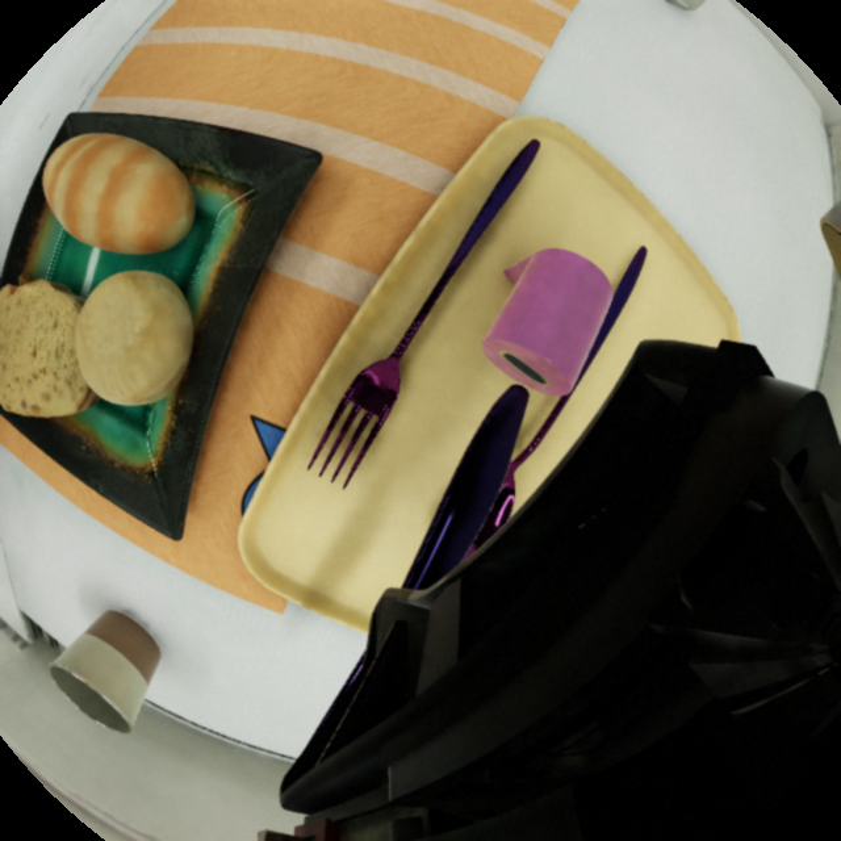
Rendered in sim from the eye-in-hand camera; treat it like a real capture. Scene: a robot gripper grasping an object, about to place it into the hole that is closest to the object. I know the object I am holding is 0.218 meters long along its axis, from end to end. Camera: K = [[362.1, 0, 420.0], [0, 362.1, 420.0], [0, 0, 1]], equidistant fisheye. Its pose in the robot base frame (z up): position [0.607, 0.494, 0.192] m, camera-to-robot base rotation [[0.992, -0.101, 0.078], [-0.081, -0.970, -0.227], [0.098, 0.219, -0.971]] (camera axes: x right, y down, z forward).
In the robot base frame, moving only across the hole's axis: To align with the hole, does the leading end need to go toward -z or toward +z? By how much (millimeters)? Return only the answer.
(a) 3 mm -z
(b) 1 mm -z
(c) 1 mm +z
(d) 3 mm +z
a

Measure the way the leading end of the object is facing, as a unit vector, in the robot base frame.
[0.53, 0.82, -0.22]

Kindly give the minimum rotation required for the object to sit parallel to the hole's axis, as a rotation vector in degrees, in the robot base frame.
[0, -1, -5]

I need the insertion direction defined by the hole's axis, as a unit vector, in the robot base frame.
[0.60, 0.77, -0.21]

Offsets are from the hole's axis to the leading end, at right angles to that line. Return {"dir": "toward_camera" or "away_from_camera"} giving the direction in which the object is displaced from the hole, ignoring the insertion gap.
{"dir": "toward_camera"}

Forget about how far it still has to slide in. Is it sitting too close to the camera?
Yes
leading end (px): [522, 385]
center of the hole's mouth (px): [525, 369]
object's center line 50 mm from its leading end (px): [460, 515]
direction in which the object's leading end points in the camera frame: [0.44, -0.89, 0.07]
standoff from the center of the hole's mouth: 7 mm
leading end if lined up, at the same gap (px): [516, 384]
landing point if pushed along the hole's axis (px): [530, 369]
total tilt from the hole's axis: 5°
